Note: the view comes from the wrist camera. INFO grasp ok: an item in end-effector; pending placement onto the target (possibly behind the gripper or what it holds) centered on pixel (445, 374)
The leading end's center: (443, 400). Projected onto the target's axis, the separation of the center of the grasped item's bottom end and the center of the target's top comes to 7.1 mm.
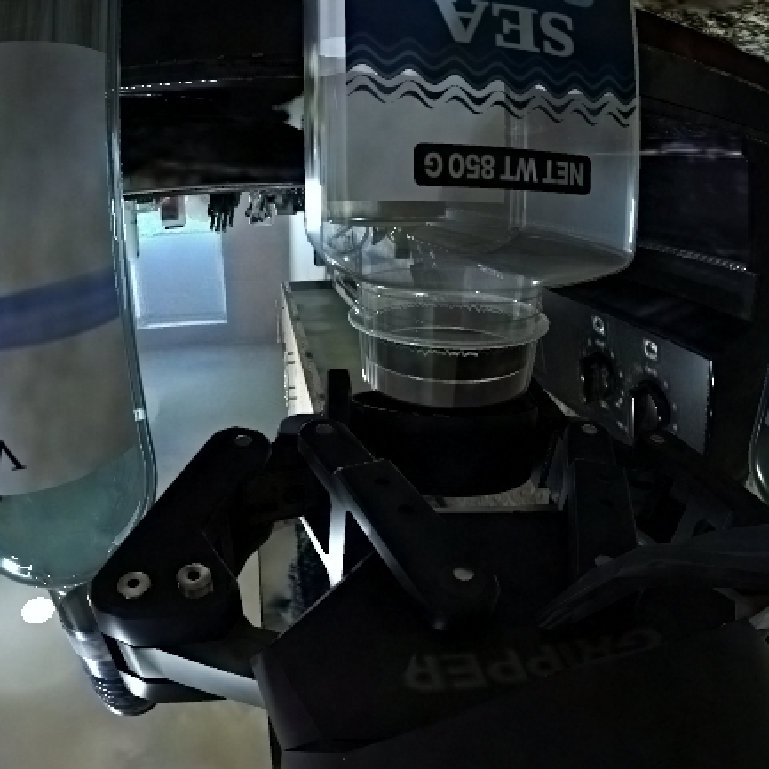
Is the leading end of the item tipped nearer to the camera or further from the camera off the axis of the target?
further
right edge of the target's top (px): (529, 378)
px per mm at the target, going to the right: 3.5
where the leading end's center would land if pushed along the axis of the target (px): (444, 377)
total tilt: 15.3 degrees
